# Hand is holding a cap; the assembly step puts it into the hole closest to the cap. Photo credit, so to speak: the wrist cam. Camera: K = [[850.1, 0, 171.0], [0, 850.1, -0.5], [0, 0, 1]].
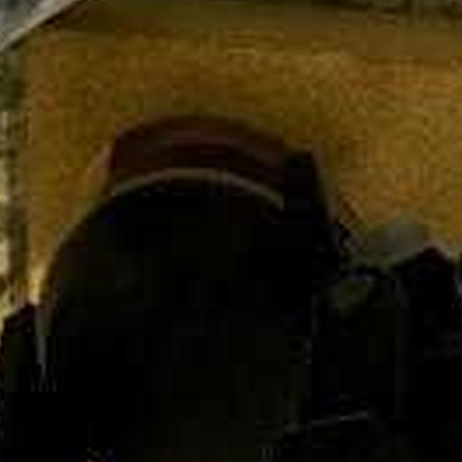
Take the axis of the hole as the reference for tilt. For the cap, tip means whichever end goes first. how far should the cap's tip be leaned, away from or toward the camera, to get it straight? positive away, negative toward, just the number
-7°
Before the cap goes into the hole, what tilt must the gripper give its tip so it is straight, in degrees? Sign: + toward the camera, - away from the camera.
+7°
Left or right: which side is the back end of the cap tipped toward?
Right
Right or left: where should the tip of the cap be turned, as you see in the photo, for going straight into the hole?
right
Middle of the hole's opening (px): [203, 243]
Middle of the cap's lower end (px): [198, 254]
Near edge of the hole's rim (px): [249, 125]
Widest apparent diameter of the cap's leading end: 236 px
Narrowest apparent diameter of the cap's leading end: 219 px
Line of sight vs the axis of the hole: 31°
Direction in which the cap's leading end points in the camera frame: [0.08, -0.16, 0.98]
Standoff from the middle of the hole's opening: 4 mm
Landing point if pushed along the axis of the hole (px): [202, 244]
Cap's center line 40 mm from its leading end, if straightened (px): [147, 383]
